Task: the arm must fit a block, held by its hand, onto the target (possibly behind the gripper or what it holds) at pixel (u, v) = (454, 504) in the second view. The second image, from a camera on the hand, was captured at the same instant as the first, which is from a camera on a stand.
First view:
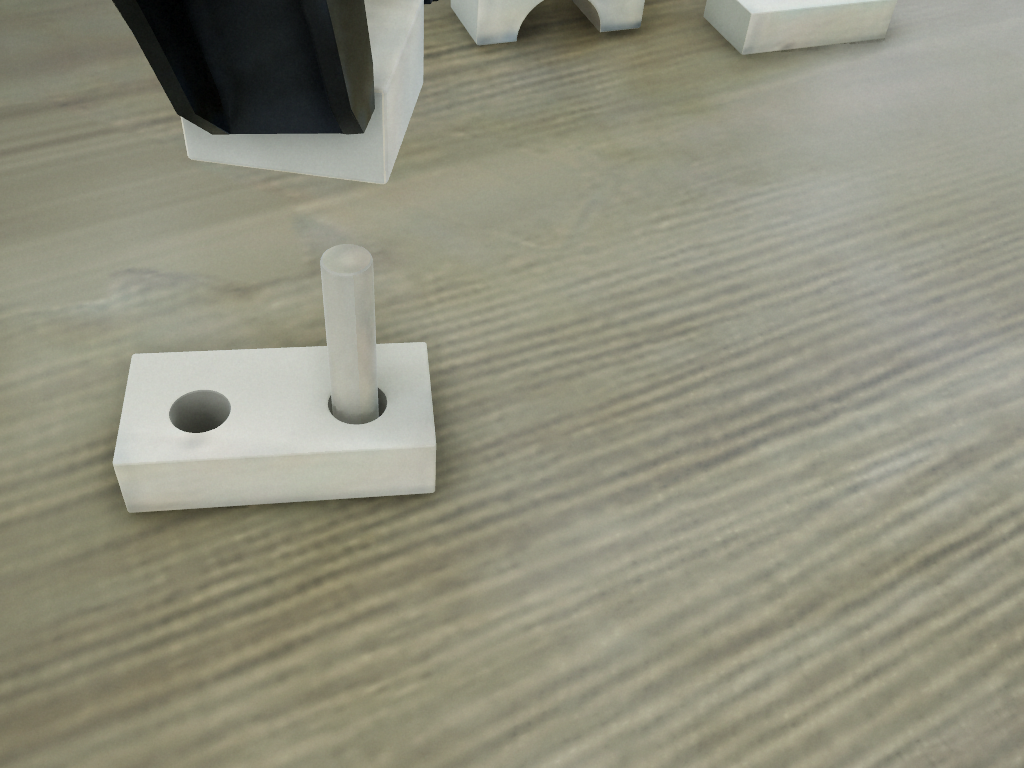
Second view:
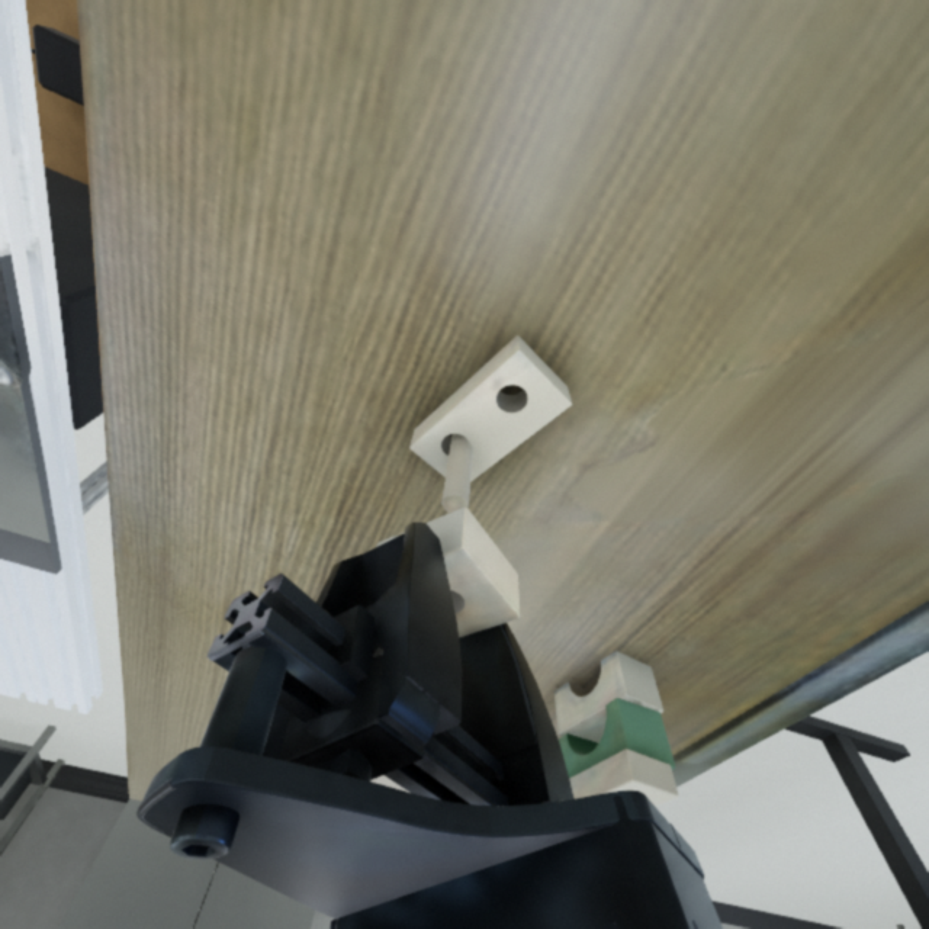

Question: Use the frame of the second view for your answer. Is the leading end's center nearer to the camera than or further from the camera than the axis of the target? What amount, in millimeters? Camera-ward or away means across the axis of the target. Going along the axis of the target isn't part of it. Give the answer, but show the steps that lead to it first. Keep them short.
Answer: The second view: leading end at (449, 558), target at (454, 504)
The first view: leading end at (312, 120), target at (347, 257)
Let g be the gap along the axis, d the offset away from the second view's camera, and s the offset to the right in the second view
s ≈ 0.3 mm
In the second view it looks 15.2 mm out along the axis: 0.65 g + 0.76 d = 15.2
In the first view it looks -4.0 mm across the axis (right is positive): 0.79 d - 0.61 s = -4.0
Solving: g = 29.0 mm, d = -4.8 mm
=> Nearer, 4.8 mm
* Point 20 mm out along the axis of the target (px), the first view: (341, 159)
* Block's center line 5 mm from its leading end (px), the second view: (448, 572)
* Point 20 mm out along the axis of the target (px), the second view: (449, 547)
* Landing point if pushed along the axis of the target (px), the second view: (456, 494)
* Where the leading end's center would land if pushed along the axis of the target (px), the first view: (324, 268)

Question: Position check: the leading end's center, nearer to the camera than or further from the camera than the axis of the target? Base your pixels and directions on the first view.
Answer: Nearer

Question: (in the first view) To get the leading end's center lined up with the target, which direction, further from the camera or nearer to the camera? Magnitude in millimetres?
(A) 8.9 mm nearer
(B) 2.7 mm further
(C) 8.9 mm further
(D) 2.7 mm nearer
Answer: B
